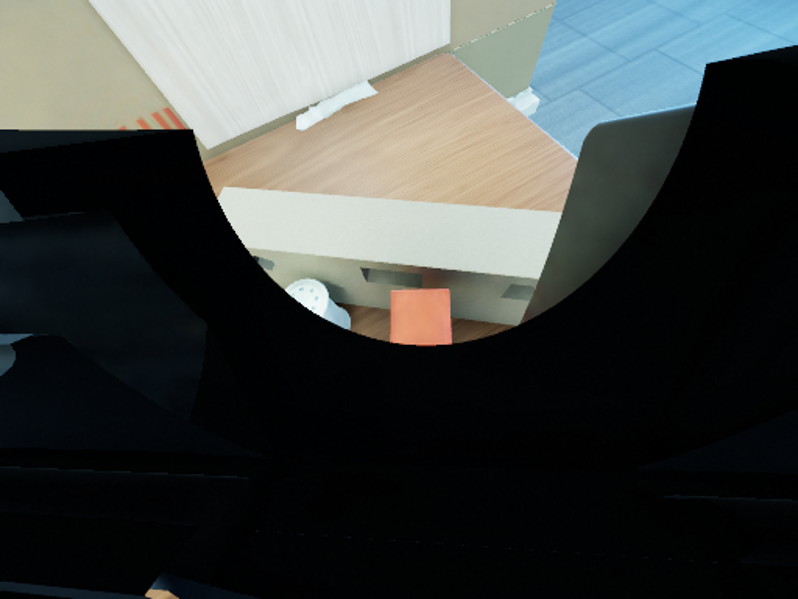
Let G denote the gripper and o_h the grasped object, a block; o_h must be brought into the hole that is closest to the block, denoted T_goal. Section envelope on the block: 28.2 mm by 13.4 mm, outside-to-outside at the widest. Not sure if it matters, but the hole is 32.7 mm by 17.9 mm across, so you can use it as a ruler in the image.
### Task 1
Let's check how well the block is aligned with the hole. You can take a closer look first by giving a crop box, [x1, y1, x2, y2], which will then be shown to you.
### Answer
[350, 160, 550, 360]
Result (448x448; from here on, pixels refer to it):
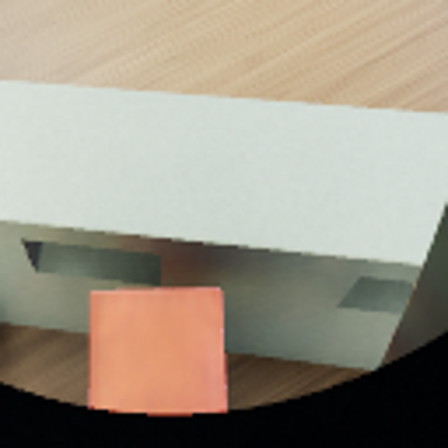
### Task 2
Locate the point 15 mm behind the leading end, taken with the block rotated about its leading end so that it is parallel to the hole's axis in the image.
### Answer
(146, 358)
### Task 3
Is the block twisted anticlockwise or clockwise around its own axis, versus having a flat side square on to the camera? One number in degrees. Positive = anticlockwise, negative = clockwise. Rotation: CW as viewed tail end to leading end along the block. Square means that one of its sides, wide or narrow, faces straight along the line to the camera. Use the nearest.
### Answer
0
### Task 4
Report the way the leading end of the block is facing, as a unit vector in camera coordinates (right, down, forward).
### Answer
[-0.01, -0.99, 0.17]
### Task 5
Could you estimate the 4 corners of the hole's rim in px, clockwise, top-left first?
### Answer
(20, 239), (160, 254), (160, 286), (35, 271)
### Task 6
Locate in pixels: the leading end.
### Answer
(155, 294)
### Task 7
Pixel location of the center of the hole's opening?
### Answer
(93, 263)
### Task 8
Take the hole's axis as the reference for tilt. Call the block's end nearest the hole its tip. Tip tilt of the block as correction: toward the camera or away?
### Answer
As correction, the tip should be tilted 10° away from the camera.
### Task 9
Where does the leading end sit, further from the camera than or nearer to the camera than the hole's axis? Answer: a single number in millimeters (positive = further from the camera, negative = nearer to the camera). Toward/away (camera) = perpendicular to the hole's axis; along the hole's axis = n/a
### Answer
-8
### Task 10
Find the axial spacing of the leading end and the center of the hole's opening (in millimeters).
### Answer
9 mm
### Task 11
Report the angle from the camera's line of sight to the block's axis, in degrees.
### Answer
79 degrees
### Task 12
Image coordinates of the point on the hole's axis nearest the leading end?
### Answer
(87, 296)
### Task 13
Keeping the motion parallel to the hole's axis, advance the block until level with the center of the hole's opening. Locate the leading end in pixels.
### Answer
(160, 260)
